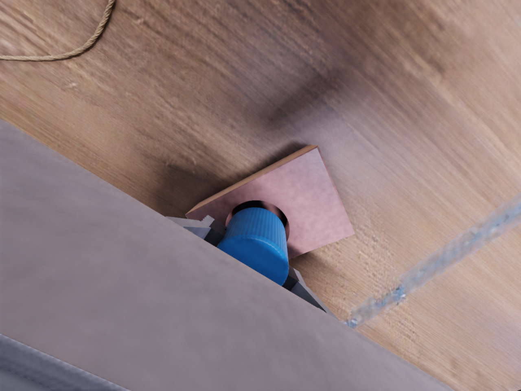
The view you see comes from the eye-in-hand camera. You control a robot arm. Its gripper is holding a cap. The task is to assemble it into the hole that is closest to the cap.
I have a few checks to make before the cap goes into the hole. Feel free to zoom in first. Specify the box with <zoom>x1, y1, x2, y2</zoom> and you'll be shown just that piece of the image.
<zoom>180, 170, 300, 290</zoom>
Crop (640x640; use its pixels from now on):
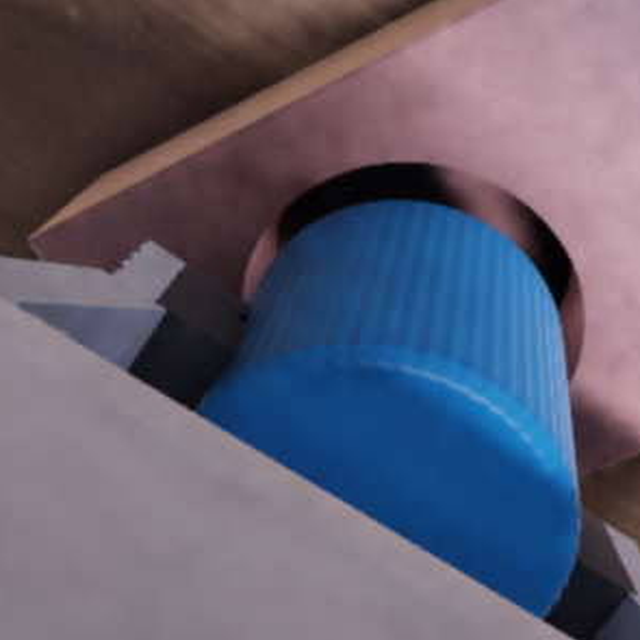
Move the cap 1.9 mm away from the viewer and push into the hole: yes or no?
No. That move goes the wrong way. Shift the cap 1.9 mm toward the viewer. Then guide it straight in.
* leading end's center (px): (404, 343)
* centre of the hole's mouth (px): (411, 323)
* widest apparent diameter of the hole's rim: 344 px
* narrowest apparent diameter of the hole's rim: 301 px
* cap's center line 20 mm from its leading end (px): (385, 442)
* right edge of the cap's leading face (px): (558, 371)
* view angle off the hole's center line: 31°
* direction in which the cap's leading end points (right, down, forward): [0.07, -0.33, 0.94]
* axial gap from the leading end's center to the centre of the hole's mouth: 2.1 mm
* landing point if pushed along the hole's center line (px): (405, 335)
